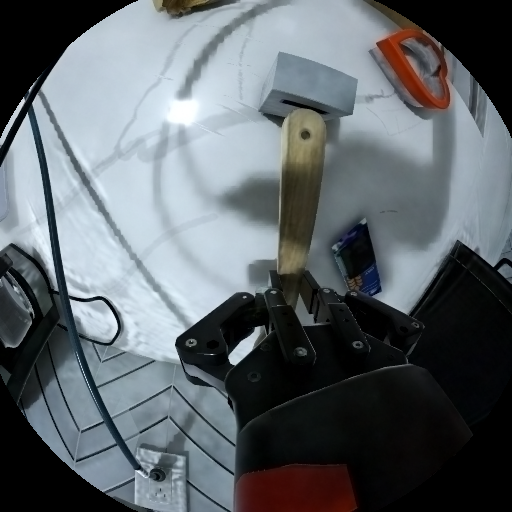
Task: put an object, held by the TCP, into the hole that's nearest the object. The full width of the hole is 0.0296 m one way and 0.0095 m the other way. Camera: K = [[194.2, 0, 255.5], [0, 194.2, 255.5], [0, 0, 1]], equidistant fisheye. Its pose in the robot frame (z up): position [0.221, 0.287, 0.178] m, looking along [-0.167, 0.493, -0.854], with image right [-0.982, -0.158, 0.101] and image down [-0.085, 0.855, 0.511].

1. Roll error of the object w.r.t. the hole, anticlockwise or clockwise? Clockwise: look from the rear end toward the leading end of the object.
Anticlockwise
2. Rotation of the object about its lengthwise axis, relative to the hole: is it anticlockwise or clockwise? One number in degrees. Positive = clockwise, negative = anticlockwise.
-5.2
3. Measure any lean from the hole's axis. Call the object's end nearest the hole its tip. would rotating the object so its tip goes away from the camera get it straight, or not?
yes
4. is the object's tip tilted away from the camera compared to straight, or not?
no
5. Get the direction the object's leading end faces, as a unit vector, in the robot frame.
[0.14, -0.99, 0.01]
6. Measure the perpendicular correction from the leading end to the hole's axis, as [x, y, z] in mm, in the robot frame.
[-0.4, 0.0, -2.5]
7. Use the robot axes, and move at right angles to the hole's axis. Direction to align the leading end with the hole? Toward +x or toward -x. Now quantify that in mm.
-x, 0.4 mm
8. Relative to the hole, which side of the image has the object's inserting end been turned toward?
Left
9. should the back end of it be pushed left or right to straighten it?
left
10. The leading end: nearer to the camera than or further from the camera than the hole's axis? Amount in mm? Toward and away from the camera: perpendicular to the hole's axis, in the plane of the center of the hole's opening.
Unclear from this view: probably between 7.0 mm nearer and 4.0 mm further. I'd look again from closer, or from another side.
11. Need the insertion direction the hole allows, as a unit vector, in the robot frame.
[0.00, -1.00, 0.00]
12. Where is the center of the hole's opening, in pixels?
(304, 106)
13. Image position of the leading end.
(305, 109)
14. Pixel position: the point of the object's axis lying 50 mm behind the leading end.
(300, 181)
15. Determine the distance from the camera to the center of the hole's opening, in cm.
14.1 cm
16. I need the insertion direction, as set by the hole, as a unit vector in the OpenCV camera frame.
[0.16, -0.86, -0.49]
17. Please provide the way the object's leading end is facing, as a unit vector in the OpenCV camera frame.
[0.02, -0.85, -0.52]
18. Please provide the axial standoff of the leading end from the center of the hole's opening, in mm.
2.5 mm
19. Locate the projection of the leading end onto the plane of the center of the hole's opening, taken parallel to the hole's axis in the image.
(305, 106)
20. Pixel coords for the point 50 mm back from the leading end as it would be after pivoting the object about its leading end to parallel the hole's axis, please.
(291, 180)
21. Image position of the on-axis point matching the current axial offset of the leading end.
(304, 110)
